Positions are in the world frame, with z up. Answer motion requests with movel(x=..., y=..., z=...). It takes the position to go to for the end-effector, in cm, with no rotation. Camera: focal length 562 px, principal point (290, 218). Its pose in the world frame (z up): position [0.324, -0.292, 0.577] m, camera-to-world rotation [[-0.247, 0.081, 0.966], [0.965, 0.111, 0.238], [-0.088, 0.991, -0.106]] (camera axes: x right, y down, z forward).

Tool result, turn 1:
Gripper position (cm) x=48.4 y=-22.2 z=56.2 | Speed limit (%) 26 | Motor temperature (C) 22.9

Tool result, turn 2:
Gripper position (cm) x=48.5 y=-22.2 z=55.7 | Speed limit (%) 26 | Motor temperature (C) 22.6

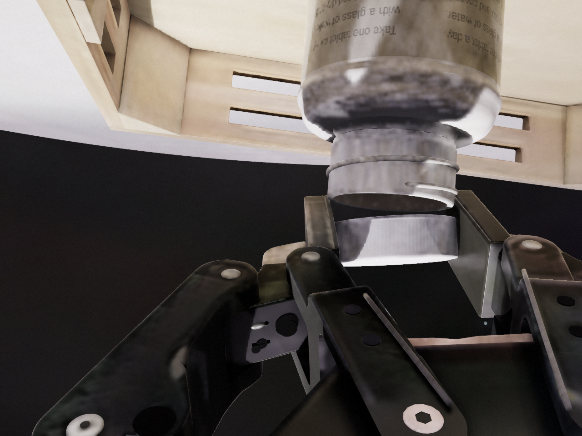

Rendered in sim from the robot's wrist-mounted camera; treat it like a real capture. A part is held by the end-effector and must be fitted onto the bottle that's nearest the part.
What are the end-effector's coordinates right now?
x=48.5 y=-22.2 z=55.7

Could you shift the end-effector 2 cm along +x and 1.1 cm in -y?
movel(x=50.5, y=-23.3, z=55.7)
